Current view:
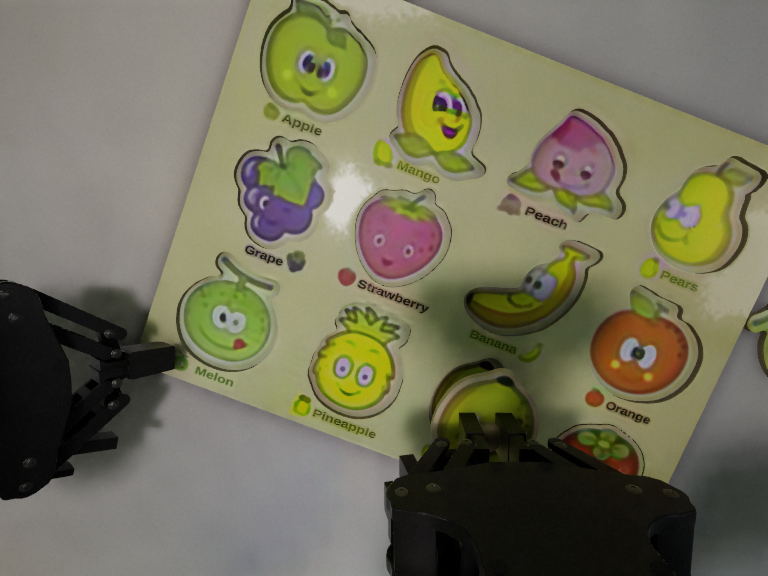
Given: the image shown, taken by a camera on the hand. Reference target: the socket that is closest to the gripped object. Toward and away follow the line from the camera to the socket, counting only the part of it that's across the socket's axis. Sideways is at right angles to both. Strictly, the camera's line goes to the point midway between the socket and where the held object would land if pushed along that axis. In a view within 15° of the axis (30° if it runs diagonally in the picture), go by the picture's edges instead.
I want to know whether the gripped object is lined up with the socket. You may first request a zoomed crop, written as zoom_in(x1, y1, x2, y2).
zoom_in(370, 300, 610, 540)
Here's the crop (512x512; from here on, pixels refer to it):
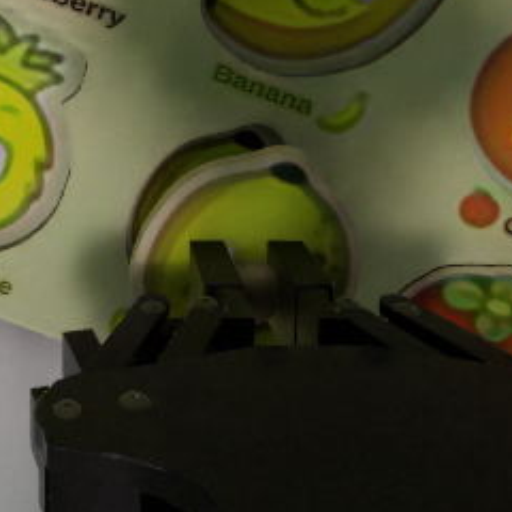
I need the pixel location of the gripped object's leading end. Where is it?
(242, 264)
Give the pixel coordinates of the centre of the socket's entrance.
(225, 233)
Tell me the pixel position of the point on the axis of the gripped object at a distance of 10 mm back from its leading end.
(252, 289)
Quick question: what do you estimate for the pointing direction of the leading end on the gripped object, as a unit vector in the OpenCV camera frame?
[0.02, -0.19, 0.98]
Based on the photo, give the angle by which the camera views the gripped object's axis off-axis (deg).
31
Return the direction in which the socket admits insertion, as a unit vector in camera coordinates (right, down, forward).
[0.01, -0.10, 0.99]
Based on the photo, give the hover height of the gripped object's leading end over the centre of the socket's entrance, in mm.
31
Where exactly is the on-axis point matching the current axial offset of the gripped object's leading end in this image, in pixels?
(255, 288)
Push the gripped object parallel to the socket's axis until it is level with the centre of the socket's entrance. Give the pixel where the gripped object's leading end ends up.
(214, 213)
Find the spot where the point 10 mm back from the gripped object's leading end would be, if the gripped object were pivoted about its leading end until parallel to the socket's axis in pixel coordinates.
(253, 285)
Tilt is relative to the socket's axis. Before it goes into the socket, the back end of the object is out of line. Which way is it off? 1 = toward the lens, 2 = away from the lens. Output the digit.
2
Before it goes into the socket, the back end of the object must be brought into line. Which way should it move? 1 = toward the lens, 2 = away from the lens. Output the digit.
1
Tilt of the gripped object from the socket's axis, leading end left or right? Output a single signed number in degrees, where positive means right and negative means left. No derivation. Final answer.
3
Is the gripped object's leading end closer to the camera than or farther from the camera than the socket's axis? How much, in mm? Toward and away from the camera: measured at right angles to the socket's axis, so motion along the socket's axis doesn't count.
6 mm closer
